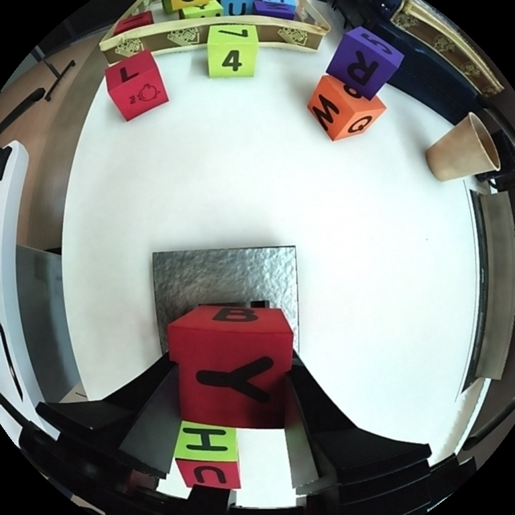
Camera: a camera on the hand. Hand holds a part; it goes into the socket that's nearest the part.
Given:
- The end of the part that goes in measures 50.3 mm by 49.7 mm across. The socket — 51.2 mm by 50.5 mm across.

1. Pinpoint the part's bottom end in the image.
(239, 344)
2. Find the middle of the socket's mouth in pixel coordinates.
(233, 338)
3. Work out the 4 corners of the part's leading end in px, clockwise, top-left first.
(201, 304), (281, 308), (277, 379), (203, 374)
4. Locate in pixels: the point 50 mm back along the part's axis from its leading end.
(229, 385)
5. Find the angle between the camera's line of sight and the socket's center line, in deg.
19.3 degrees
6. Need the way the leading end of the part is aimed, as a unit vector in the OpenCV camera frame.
[0.01, 0.05, 1.00]
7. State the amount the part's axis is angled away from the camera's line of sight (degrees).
21.5 degrees
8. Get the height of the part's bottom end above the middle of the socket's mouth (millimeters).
9.5 mm
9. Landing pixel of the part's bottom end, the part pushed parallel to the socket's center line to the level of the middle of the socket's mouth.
(239, 339)
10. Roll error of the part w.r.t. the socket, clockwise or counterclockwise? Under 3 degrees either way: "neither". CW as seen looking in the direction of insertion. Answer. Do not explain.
clockwise
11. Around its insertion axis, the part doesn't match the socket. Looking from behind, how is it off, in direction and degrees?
Clockwise by 4.7°
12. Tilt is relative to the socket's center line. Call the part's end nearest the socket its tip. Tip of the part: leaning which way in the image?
Right
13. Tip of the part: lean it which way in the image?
Left
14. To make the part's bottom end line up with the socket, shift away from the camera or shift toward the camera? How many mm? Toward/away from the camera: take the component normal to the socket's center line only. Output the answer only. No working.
toward, 1.0 mm
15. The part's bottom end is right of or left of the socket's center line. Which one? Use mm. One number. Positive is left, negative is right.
-4.0
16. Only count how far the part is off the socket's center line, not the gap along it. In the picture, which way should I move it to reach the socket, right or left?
left
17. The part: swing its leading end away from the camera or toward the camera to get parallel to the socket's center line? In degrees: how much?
toward, 0.5 degrees
